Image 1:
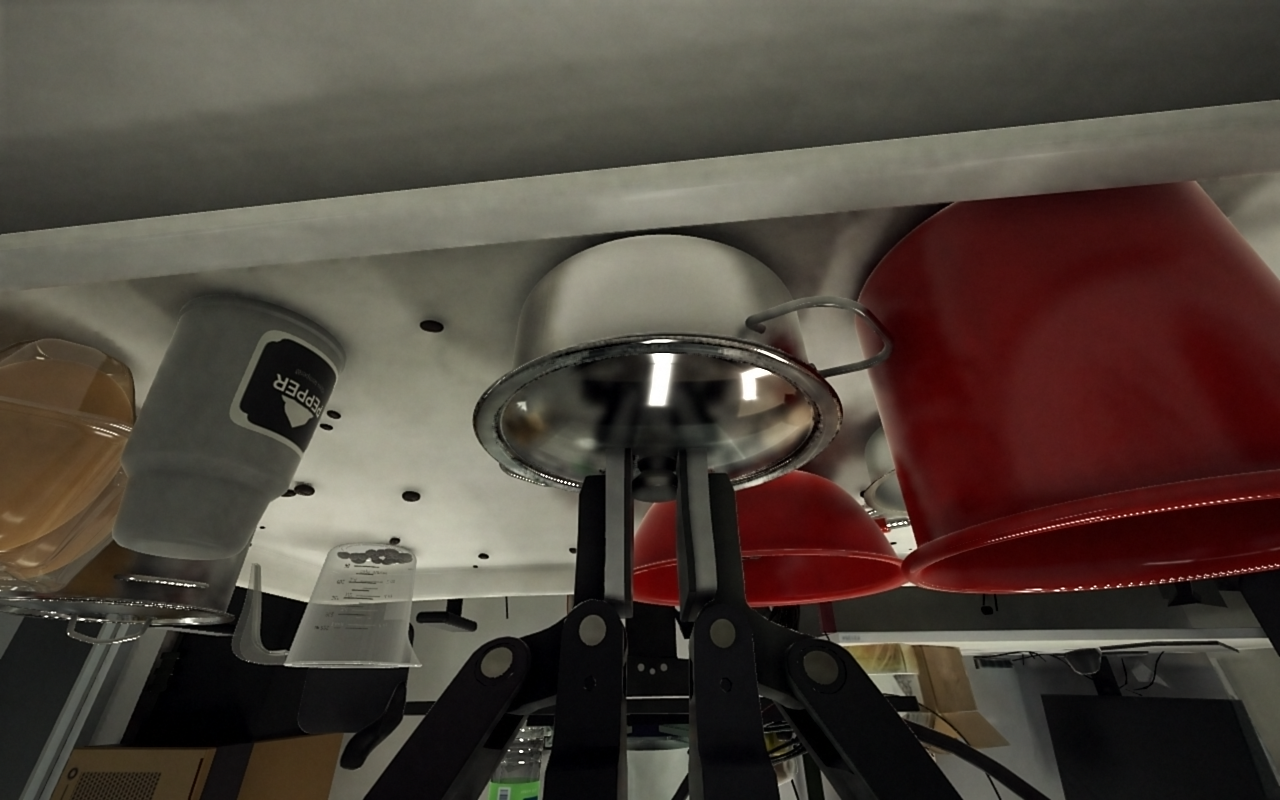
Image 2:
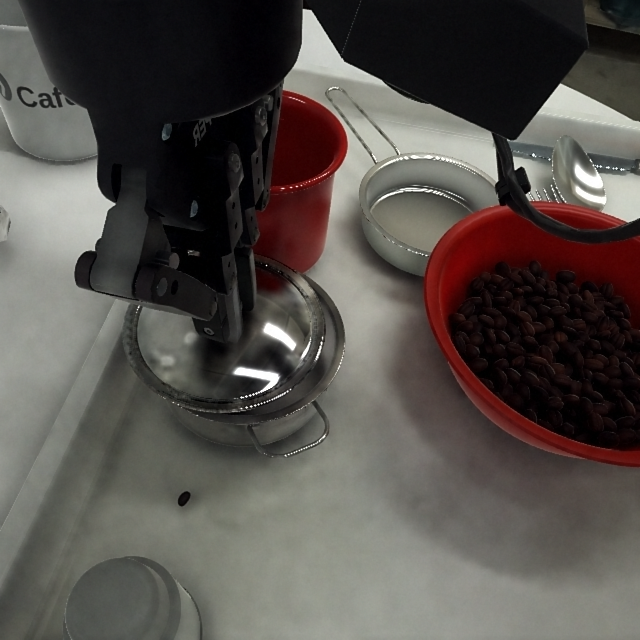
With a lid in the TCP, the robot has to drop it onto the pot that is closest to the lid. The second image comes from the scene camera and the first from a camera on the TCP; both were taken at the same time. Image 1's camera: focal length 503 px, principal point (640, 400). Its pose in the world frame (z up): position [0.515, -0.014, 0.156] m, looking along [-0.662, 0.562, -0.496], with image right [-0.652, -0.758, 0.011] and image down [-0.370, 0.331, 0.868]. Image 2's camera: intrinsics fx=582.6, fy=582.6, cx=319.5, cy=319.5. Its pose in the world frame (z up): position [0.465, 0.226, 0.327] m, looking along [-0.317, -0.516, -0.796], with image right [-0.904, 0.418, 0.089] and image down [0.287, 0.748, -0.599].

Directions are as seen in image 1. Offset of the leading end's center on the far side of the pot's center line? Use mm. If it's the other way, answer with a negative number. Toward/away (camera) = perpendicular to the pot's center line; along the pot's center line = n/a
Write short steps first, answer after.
Image 1: leading end at (655, 435), pot at (660, 436)
Image 2: leading end at (225, 325), pot at (245, 333)
Let g be the gap along the axis, d the offset away from image 1's camera, and s the offset to the right in image 1
s ≈ -1.4 mm
In image 1 it looks -0.3 mm out along the axis: 0.9 g + 0.43 d = -0.3
In image 2 it looks -9.4 mm across the axis (right is positive): 0.95 d + 0.32 s = -9.4
Solving: g = 4.2 mm, d = -9.4 mm
So: -9.4
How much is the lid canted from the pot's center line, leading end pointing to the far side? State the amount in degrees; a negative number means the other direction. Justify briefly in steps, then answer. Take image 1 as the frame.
If it were straight, the lid would be seen about 64° from end-on
It's seen about 65° from end-on
Its back end leans 65 - 64 = 1° to the far side, so its leading end points to the near side
So: -1
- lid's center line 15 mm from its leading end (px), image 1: (656, 487)
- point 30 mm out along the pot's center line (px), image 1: (663, 538)
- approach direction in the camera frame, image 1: [-0.01, -0.87, 0.50]
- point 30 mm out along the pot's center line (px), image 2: (244, 294)
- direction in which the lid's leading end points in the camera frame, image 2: [-0.10, 0.60, 0.80]
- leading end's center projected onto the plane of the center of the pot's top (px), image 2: (226, 330)
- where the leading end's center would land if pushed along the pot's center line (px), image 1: (655, 421)
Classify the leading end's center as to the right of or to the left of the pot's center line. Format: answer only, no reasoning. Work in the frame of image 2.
left
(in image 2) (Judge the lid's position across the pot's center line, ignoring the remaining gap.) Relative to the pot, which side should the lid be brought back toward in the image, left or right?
Right
